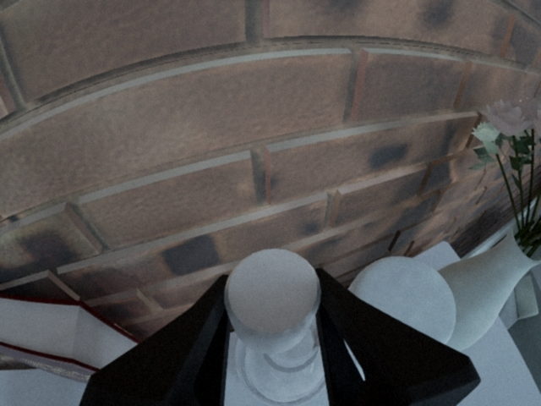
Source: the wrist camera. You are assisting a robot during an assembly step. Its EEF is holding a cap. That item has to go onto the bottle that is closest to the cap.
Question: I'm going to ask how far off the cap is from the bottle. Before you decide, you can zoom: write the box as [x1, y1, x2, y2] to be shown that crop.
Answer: [190, 226, 370, 406]
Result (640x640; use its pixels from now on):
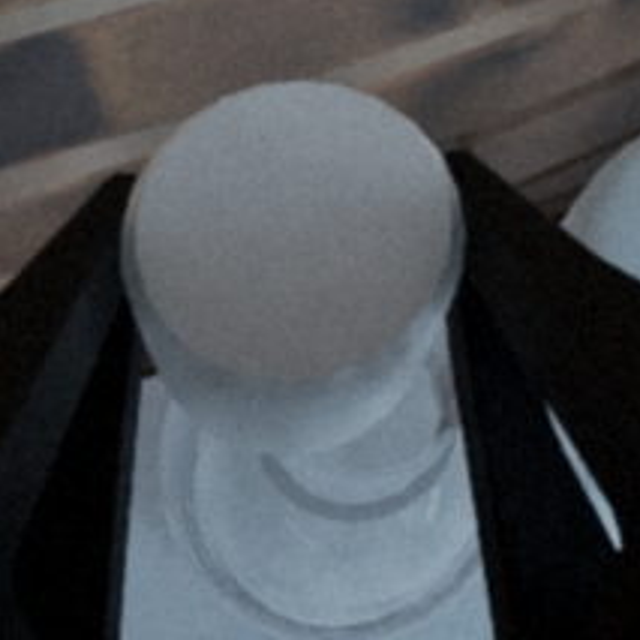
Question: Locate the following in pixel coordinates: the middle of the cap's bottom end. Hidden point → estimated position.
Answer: [290, 313]
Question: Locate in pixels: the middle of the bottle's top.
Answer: [365, 381]
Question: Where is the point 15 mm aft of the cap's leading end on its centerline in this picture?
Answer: [291, 273]
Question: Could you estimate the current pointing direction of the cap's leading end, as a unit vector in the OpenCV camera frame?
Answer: [0.00, 0.67, 0.74]
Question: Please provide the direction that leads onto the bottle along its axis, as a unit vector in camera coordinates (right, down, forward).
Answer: [0.01, 0.68, 0.74]
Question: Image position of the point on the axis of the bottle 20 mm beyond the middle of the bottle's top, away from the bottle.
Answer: [373, 344]
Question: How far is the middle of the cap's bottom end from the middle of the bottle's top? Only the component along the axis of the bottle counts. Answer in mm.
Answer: 29.1 mm
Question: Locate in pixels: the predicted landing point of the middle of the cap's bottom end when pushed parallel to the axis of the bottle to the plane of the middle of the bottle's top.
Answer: [292, 372]
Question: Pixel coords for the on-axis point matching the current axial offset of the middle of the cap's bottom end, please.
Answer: [378, 324]
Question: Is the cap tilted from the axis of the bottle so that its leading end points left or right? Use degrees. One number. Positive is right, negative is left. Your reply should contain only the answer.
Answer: -1
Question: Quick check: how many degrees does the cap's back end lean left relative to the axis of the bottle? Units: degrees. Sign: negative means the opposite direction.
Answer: -1
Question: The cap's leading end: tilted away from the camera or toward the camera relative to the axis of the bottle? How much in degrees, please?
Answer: 0°
